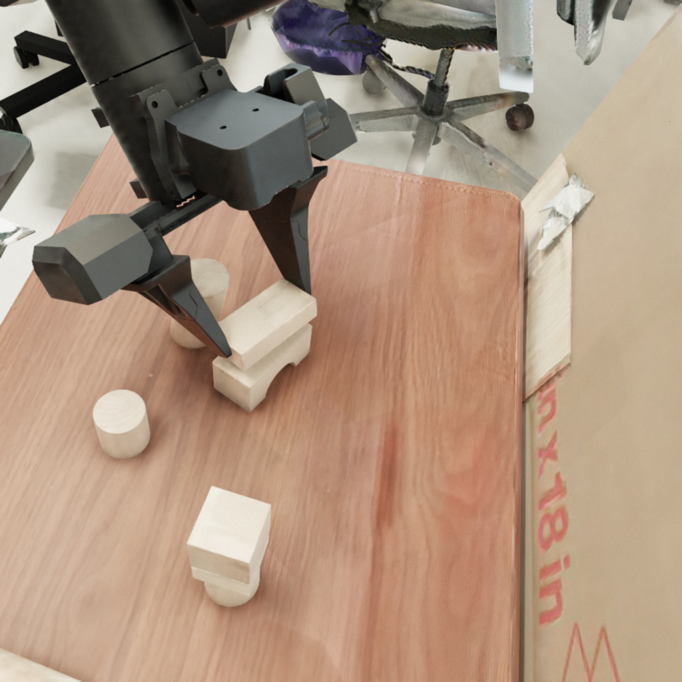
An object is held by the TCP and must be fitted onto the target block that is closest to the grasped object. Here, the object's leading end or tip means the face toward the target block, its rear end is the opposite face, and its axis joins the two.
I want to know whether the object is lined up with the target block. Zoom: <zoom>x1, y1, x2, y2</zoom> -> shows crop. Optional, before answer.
<zoom>150, 250, 340, 440</zoom>
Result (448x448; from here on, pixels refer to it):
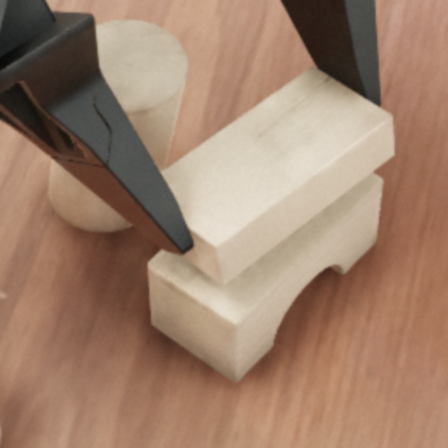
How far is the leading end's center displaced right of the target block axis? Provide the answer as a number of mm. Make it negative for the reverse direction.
1
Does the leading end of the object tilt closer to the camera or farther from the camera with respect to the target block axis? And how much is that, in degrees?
6° closer
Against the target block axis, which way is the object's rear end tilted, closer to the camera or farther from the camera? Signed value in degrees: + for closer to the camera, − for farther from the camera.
-6
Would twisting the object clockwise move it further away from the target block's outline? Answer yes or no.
Yes
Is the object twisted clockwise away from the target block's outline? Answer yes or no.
Yes
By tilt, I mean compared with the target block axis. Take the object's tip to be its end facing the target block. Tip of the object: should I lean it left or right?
Left.
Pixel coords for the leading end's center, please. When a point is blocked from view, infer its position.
(272, 191)
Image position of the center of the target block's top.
(268, 218)
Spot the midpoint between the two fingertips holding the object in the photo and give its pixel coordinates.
(277, 176)
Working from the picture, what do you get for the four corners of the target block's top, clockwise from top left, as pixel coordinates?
(145, 261), (298, 121), (385, 178), (237, 325)
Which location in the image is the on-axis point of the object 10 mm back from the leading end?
(268, 163)
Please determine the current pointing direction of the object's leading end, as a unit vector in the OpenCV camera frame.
[0.02, 0.68, 0.73]
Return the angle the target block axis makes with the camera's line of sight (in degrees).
37
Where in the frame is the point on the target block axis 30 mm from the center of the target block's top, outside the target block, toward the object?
(271, 146)
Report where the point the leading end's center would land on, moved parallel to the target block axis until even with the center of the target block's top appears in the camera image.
(271, 219)
